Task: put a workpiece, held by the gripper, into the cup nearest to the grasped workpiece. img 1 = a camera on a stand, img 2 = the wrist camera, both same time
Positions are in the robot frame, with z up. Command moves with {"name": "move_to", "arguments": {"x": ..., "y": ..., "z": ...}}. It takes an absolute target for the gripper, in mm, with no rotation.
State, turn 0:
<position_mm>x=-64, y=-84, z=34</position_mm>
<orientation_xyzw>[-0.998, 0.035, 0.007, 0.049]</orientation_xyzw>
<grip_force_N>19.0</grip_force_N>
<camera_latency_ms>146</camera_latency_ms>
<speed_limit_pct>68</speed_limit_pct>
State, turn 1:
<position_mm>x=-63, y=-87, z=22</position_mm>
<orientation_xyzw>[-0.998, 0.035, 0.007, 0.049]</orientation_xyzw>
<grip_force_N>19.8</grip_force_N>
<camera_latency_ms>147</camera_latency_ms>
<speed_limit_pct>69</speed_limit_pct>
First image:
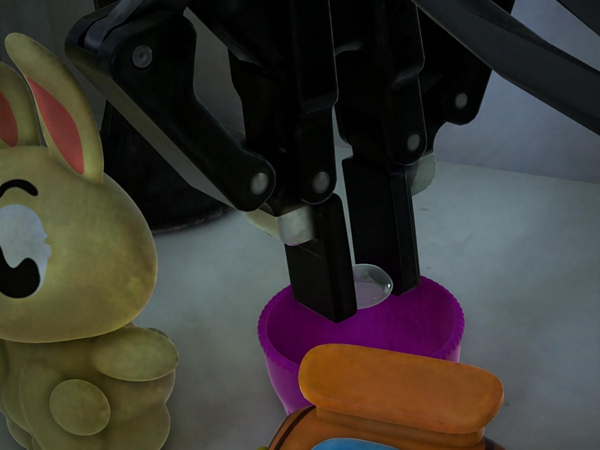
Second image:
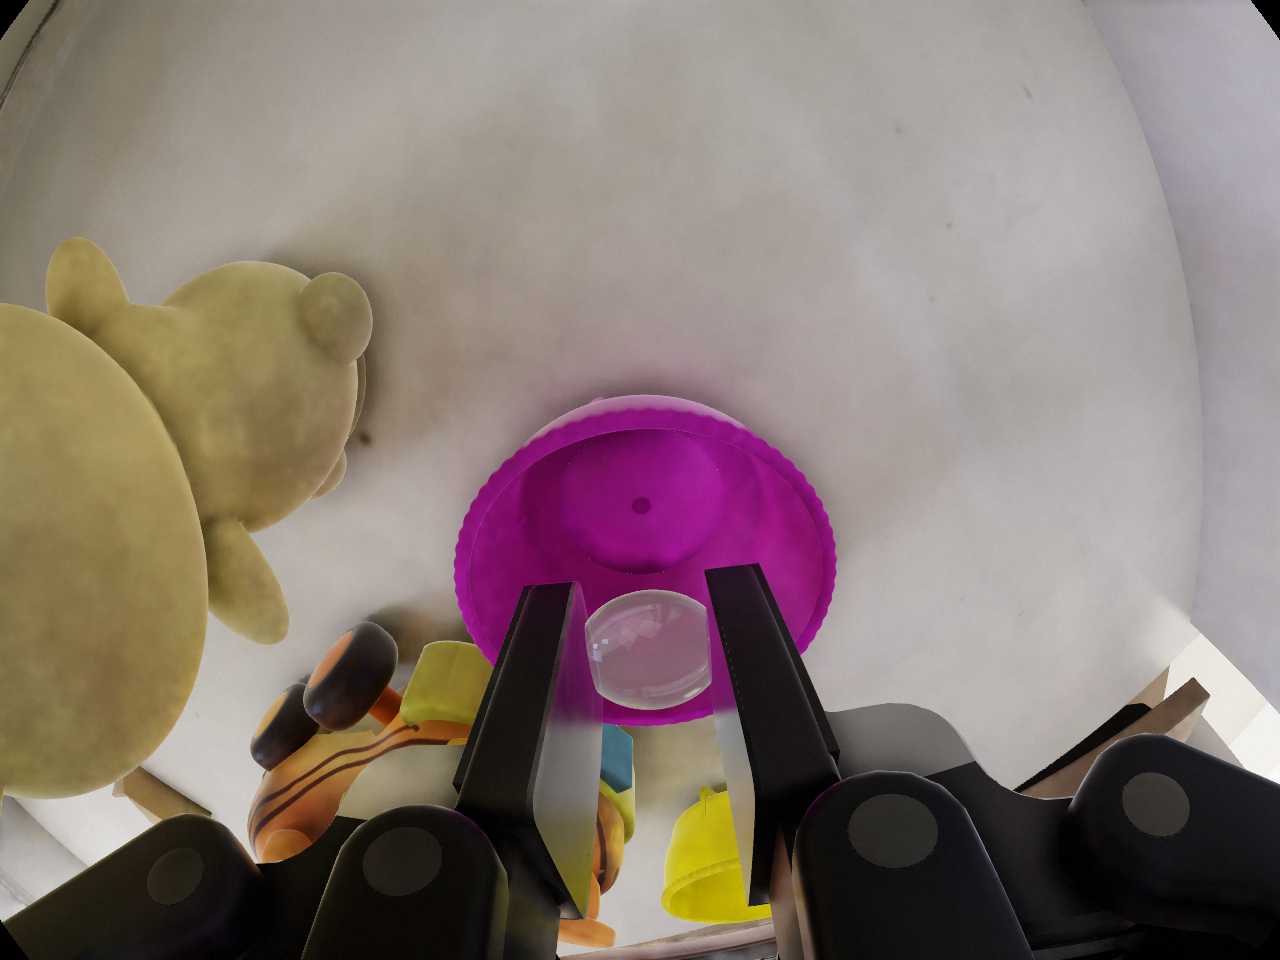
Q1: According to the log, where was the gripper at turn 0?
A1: x=-64, y=-84, z=34
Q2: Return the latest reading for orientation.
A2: [-0.998, 0.035, 0.007, 0.049]
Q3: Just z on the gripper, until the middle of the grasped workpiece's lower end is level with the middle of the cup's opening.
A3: {"name": "move_to", "arguments": {"x": -63, "y": -87, "z": 14}}
